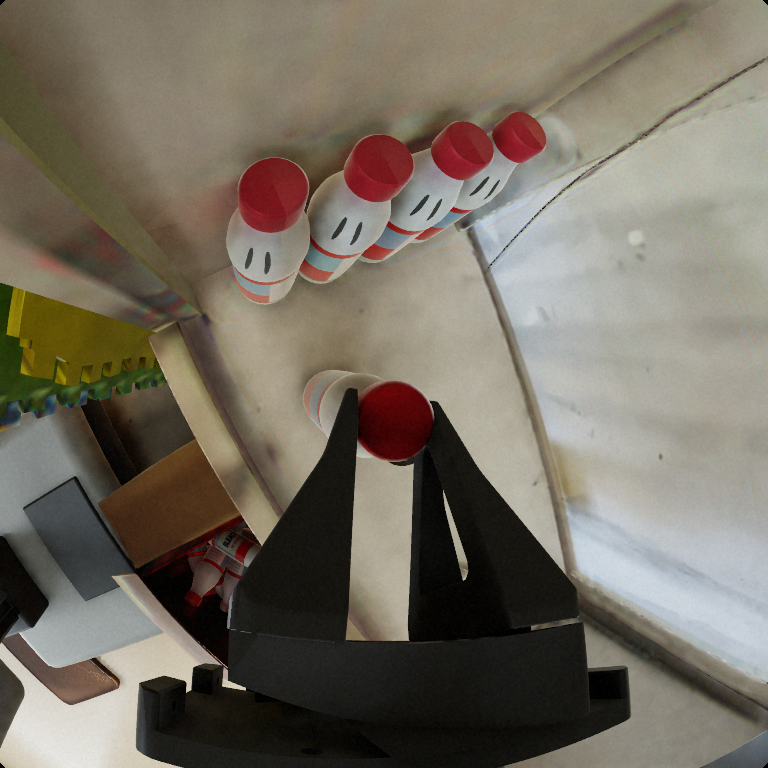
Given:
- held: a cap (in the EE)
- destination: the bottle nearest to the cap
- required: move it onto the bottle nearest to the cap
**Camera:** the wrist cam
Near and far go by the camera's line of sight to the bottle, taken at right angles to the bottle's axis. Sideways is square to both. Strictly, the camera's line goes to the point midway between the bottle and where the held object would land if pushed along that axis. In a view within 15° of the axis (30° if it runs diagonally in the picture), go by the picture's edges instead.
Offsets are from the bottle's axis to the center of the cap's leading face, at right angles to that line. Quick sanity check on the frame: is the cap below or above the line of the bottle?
Above
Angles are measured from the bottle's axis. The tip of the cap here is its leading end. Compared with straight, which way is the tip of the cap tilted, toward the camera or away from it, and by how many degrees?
Away from the camera, 10°
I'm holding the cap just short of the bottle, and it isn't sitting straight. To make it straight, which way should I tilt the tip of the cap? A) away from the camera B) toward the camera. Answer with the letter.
B
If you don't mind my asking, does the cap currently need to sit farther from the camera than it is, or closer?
farther
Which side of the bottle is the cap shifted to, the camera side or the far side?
The camera side, 10.2 mm.
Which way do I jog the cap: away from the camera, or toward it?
away
